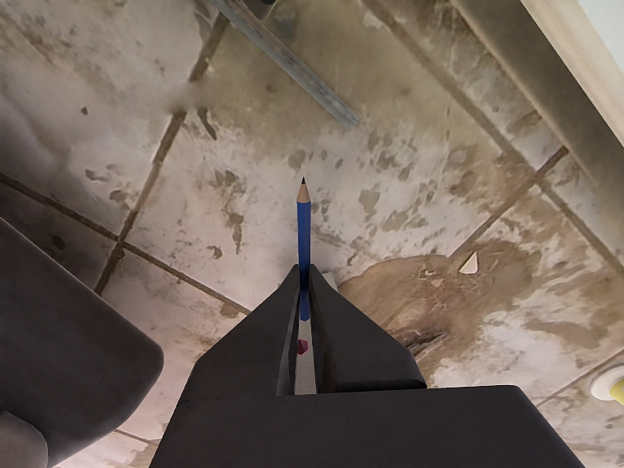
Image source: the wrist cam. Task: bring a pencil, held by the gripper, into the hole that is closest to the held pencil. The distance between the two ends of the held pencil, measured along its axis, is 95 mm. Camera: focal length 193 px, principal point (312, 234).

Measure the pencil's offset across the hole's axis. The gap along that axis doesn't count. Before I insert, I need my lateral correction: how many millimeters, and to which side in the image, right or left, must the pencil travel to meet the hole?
9 mm, left
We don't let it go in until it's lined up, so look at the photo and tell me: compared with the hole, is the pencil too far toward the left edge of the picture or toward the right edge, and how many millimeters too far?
Toward the right edge, 9 mm
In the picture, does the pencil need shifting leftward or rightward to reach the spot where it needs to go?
It needs shifting leftward.
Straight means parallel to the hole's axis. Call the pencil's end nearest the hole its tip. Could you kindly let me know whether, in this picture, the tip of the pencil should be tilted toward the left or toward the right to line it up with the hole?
The tip should be tilted toward the right.
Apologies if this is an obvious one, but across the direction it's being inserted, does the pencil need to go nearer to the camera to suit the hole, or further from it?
nearer
